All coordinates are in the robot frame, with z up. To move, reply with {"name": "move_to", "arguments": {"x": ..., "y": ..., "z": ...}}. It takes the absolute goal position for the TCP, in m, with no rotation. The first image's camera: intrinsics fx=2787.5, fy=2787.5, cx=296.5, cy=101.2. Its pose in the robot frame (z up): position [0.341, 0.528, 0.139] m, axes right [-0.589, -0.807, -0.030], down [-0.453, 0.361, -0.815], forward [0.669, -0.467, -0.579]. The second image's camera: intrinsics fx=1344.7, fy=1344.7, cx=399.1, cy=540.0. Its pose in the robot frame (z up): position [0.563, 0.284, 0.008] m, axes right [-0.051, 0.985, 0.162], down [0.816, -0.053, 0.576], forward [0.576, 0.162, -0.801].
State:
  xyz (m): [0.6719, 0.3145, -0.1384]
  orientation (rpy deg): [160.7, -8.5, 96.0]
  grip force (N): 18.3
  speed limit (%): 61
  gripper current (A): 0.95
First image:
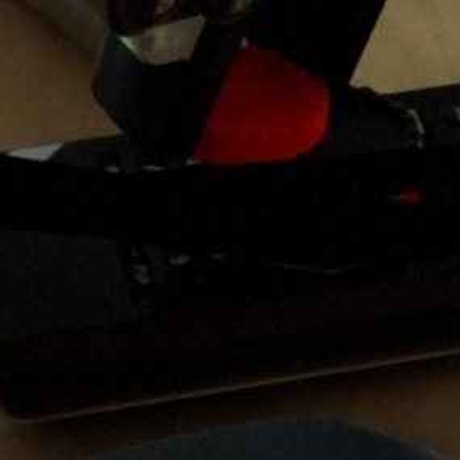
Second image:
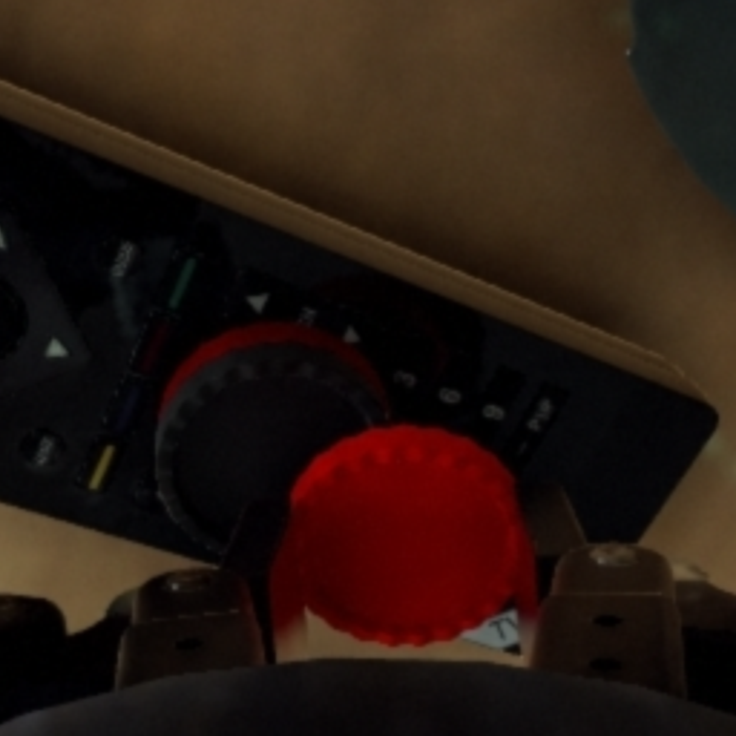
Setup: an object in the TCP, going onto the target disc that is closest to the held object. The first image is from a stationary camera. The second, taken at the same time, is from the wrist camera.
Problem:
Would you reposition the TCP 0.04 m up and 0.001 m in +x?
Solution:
{"name": "move_to", "arguments": {"x": 0.6729, "y": 0.3145, "z": -0.0984}}

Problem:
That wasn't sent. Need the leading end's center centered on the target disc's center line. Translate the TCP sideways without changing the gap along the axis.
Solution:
{"name": "move_to", "arguments": {"x": 0.6667, "y": 0.2978, "z": -0.1384}}
